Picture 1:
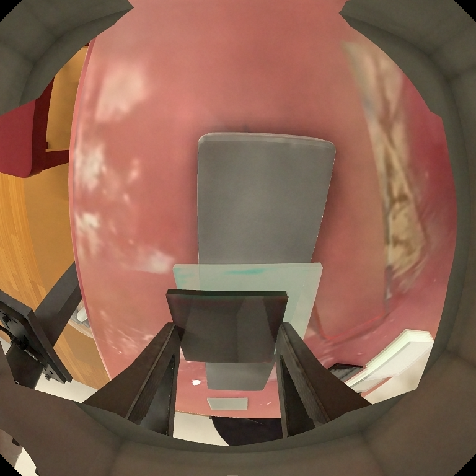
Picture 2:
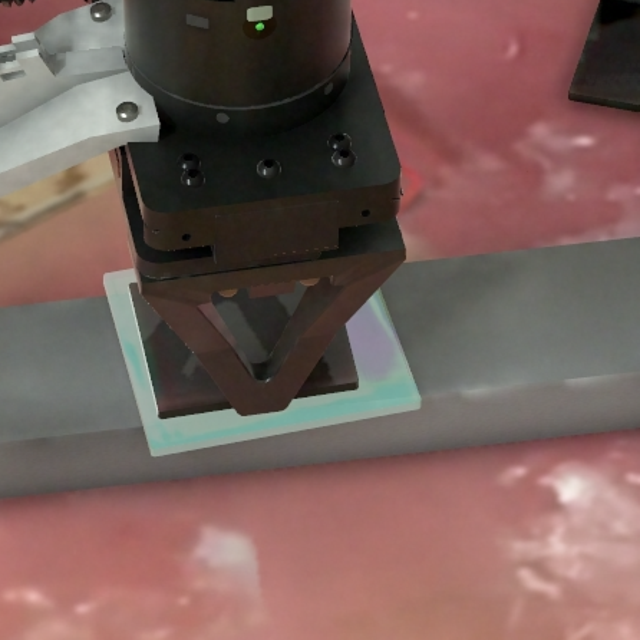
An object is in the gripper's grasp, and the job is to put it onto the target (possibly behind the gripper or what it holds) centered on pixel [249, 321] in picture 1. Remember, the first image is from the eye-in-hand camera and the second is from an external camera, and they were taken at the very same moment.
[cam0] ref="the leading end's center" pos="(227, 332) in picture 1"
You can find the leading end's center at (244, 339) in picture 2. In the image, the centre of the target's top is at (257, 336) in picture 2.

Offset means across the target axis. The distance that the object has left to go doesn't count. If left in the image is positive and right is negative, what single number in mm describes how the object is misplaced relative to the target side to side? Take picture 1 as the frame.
+11.0 mm
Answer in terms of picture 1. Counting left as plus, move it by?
-11.0 mm
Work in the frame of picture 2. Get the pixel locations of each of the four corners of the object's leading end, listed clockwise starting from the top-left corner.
(126, 291), (327, 262), (365, 389), (159, 419)
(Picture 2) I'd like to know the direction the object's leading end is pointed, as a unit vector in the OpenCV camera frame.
[0.03, 0.72, 0.69]
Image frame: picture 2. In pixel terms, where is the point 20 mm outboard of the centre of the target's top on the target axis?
(257, 284)
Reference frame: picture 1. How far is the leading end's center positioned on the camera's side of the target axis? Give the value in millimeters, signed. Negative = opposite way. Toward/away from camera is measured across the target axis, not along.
6.0
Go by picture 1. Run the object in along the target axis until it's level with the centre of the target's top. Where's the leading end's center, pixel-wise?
(227, 315)
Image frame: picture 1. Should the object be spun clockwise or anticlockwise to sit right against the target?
anticlockwise
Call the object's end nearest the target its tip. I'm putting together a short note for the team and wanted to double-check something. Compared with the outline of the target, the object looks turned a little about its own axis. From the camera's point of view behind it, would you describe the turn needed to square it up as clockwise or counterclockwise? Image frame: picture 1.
Counterclockwise
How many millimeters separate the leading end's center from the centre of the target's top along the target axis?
11.1 mm
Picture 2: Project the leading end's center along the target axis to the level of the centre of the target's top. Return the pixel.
(245, 368)
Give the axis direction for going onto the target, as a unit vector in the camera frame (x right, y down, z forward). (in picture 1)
[-0.02, -0.49, 0.87]
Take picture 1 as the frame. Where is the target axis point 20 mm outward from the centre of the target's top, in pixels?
(251, 353)
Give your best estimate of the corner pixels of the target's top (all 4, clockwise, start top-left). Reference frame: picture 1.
(171, 267), (325, 263), (299, 351), (196, 355)
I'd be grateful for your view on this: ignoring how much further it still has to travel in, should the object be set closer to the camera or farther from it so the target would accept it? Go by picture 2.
farther
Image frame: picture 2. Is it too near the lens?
Yes
